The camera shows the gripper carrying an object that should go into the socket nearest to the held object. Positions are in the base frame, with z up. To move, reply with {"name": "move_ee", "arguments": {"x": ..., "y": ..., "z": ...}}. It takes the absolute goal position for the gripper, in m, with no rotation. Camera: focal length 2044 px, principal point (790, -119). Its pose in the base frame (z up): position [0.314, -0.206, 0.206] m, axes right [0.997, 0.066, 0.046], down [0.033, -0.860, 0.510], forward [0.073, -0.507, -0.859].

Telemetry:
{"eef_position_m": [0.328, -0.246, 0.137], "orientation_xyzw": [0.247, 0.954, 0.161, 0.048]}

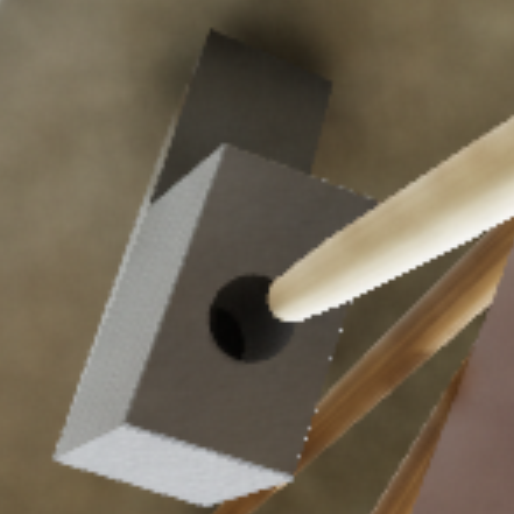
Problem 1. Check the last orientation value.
[0.247, 0.954, 0.161, 0.048]
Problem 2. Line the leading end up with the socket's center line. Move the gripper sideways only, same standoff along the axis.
{"name": "move_ee", "arguments": {"x": 0.330, "y": -0.246, "z": 0.135}}
